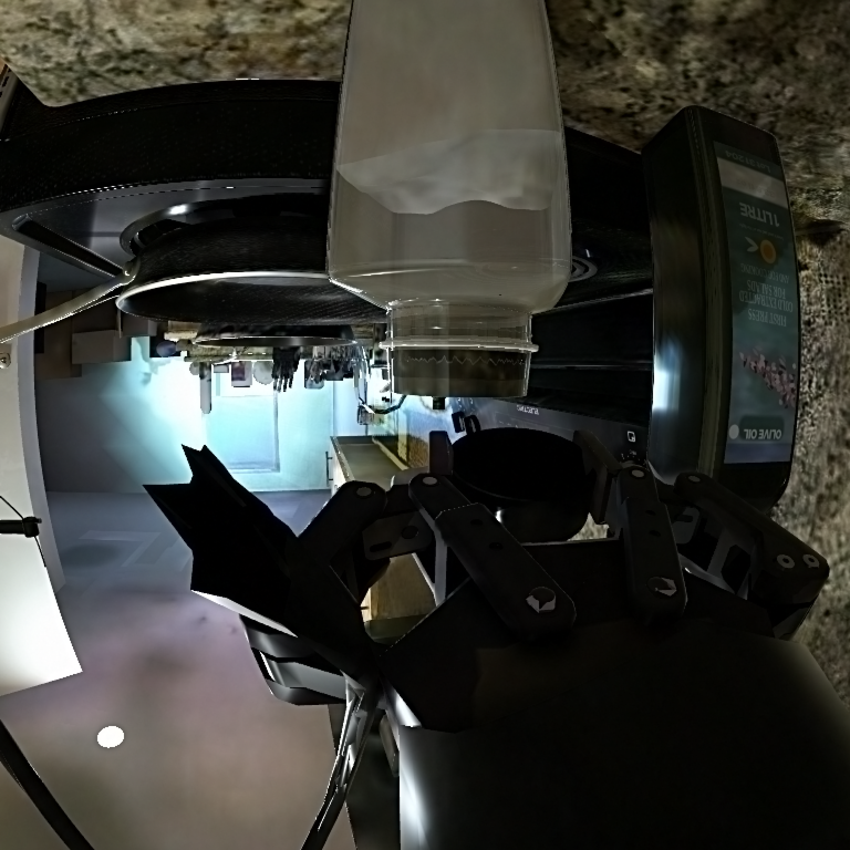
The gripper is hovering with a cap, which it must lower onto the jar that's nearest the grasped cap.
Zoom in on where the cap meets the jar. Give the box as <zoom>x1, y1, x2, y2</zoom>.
<zoom>300, 200, 780, 680</zoom>
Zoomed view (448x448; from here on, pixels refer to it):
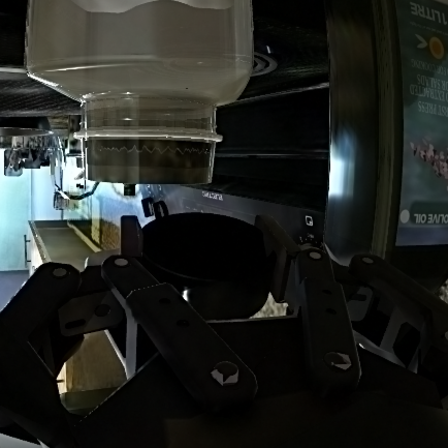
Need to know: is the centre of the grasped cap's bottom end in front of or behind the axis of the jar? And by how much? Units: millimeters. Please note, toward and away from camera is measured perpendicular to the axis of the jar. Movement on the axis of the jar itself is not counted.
Unclear from this view: somewhere between 14.0 mm in front and 3.0 mm behind. A closer look or another angle would help.
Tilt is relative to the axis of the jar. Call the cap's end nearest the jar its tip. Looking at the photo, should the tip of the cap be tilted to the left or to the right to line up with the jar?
To the left.
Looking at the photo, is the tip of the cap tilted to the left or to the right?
To the right.
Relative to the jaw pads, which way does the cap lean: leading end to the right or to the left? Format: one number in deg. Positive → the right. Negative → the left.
0
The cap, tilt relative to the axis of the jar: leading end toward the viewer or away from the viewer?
toward
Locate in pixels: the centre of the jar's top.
(147, 179)
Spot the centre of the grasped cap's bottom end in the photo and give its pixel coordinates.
(207, 241)
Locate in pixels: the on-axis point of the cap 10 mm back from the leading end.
(204, 264)
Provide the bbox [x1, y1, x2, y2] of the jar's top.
[82, 176, 211, 184]
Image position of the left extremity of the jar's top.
(84, 178)
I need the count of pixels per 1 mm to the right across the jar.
2.6
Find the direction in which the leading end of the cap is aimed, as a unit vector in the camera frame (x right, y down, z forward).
[0.00, -0.91, -0.41]
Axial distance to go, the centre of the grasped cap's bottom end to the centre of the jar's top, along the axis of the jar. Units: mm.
22.5 mm
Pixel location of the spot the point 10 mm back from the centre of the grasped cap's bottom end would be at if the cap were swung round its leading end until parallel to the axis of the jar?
(205, 267)
